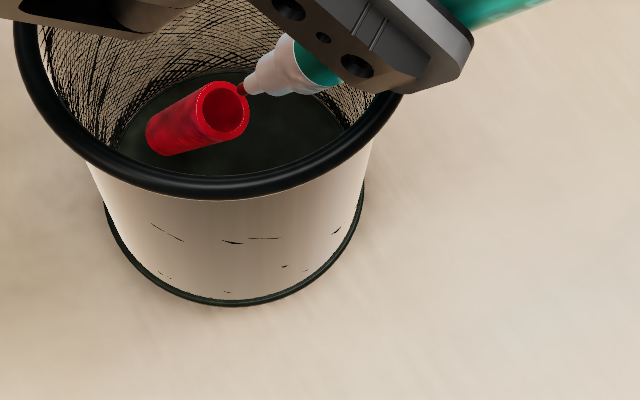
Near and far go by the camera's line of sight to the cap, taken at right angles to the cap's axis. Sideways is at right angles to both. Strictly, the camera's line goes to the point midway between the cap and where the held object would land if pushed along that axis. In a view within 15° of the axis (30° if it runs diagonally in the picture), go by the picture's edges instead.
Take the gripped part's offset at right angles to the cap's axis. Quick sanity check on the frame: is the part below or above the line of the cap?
Above
